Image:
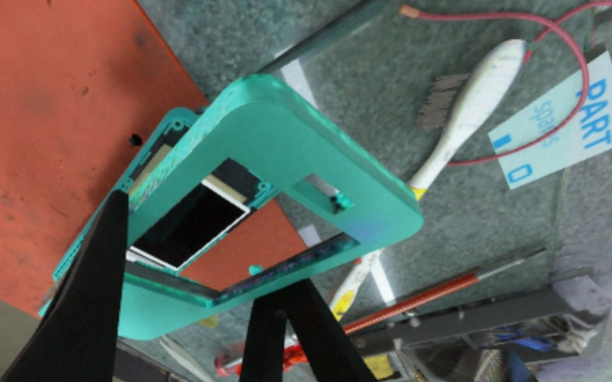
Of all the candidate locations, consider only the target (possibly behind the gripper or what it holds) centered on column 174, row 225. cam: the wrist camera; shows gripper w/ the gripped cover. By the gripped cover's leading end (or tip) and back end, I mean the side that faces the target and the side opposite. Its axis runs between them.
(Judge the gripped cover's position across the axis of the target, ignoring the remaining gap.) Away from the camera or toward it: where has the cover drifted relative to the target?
Toward it
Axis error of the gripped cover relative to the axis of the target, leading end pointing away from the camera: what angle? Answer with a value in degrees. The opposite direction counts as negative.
-10.7
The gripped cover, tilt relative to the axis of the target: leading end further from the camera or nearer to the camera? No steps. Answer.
nearer
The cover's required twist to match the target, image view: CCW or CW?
CW
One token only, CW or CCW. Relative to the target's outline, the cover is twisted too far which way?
CCW
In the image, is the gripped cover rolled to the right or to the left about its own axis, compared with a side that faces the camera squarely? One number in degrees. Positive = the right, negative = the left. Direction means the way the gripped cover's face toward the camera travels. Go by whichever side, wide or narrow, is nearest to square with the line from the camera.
28.0
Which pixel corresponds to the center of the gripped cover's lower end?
(165, 263)
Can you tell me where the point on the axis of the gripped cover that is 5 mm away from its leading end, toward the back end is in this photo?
(164, 277)
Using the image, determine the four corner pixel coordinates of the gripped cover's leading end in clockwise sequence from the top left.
(224, 72), (397, 203), (147, 323), (41, 295)
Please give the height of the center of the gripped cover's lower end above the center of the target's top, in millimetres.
36.9
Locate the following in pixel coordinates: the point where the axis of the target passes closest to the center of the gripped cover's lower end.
(166, 296)
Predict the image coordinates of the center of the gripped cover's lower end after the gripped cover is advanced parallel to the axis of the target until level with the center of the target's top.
(174, 190)
